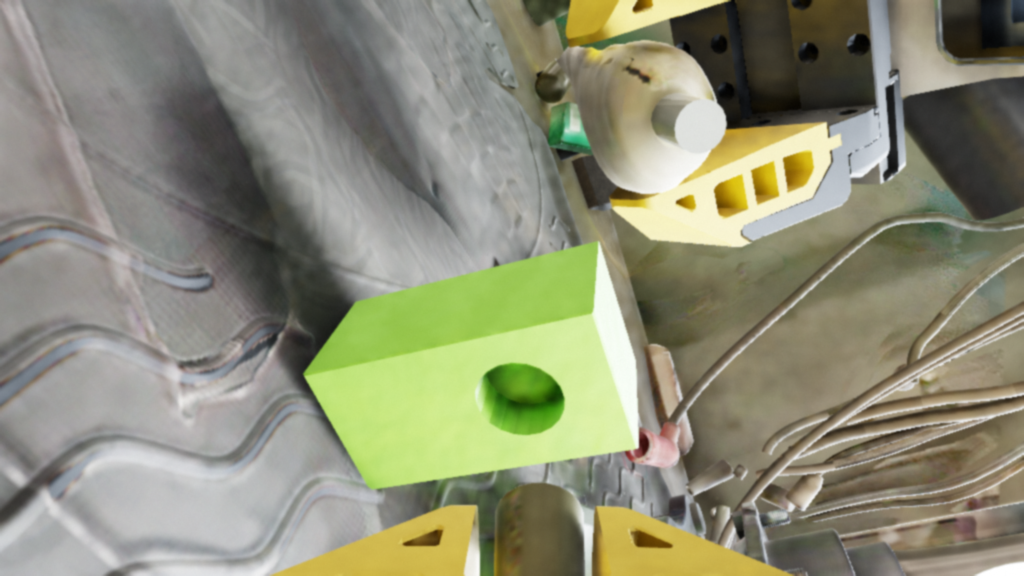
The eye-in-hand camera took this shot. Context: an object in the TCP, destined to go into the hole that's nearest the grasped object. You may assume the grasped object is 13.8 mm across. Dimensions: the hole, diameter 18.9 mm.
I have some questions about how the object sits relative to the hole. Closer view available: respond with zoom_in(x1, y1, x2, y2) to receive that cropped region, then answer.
zoom_in(410, 176, 810, 576)
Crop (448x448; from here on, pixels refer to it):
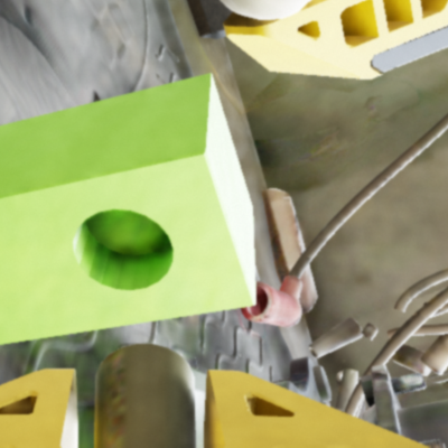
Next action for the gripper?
Tilt the object's back end 6° left and 3° away from the camera, pivoting on its leading end. Shift the object 7.1 mm left and 6.4 mm away from the camera. Then slide it straight in.
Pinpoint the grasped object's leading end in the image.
(144,378)
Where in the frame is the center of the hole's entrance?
(122,251)
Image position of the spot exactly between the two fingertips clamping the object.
(141,392)
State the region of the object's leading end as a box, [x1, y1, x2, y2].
[95, 341, 193, 413]
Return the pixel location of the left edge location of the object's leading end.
(95,372)
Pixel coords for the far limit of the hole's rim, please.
(116,289)
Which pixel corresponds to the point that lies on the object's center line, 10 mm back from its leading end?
(145,438)
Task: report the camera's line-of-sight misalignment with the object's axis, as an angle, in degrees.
46°
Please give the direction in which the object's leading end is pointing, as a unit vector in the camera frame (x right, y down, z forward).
[0.03, -0.44, 0.89]
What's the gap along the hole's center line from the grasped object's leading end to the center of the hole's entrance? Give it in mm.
34.5 mm
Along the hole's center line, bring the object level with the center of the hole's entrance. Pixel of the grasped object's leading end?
(165,231)
